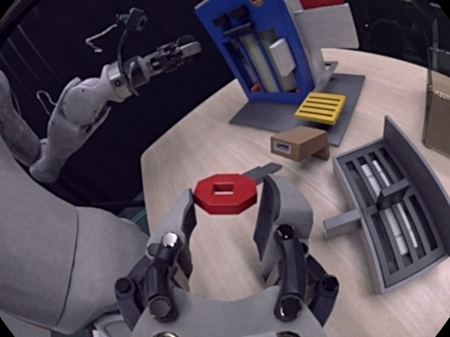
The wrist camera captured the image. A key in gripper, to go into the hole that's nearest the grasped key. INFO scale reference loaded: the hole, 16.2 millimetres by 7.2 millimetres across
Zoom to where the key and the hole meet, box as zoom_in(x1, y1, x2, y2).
zoom_in(210, 110, 310, 210)
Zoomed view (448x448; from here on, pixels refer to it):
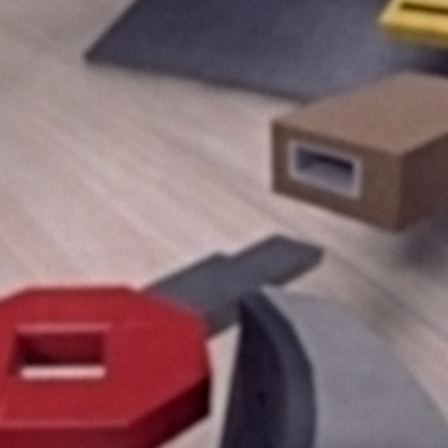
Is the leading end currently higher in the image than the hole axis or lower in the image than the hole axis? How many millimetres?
lower, 12.5 mm
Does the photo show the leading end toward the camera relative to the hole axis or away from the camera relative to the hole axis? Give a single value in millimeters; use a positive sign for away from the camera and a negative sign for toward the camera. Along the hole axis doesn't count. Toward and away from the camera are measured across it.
6.3
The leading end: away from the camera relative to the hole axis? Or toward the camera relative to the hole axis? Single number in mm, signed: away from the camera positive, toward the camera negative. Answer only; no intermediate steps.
6.3
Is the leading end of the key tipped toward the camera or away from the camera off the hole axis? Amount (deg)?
away, 7.6°
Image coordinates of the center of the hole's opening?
(323, 168)
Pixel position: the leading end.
(305, 245)
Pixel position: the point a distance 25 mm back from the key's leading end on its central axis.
(231, 284)
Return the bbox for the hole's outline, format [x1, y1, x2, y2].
[293, 143, 355, 194]
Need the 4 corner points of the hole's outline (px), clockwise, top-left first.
(293, 143), (355, 161), (354, 194), (294, 175)
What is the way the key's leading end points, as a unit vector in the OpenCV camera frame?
[0.74, -0.30, 0.59]
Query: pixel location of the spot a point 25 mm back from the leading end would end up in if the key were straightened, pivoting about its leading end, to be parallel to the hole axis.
(220, 288)
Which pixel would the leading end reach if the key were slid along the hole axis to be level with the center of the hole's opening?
(329, 232)
